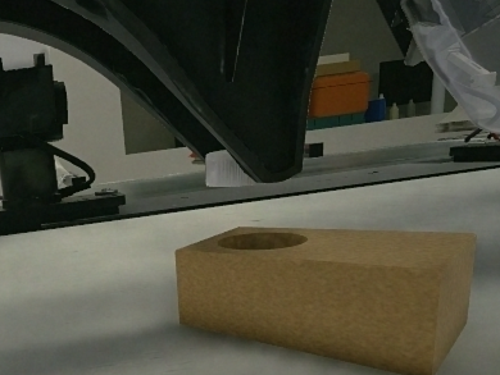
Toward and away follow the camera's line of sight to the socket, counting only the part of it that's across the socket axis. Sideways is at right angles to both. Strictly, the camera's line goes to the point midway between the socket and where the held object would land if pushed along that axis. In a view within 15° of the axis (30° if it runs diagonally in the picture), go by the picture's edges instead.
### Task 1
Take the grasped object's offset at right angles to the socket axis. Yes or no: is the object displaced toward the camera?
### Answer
No
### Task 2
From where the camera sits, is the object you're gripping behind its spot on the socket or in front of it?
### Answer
Behind
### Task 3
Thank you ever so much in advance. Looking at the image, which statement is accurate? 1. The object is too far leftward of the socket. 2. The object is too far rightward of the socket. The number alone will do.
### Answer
1
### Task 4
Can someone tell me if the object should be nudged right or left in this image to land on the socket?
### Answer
It should be nudged right.
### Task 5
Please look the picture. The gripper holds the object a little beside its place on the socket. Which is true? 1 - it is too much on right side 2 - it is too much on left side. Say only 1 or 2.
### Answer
2
